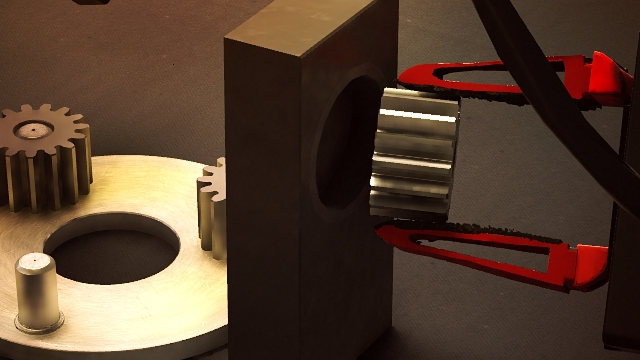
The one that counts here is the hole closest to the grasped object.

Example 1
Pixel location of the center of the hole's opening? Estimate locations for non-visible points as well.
[350, 143]
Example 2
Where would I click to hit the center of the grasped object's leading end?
[377, 151]
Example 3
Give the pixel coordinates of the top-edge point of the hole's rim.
[369, 75]
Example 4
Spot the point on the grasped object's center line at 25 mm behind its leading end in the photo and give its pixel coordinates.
[453, 159]
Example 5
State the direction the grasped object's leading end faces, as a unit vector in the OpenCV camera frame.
[-0.99, -0.11, 0.09]
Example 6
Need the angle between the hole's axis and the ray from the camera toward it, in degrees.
65°
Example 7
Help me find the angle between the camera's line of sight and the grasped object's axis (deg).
86°
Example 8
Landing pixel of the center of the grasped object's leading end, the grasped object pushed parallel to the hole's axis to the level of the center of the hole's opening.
[349, 143]
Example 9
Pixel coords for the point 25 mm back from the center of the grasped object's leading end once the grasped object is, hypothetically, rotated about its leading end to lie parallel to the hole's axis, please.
[445, 169]
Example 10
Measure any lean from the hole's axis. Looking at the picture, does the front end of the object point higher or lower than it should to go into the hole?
lower
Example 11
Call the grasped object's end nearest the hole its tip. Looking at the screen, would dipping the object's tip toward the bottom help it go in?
No
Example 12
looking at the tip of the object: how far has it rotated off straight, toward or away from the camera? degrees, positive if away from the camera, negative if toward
-21°
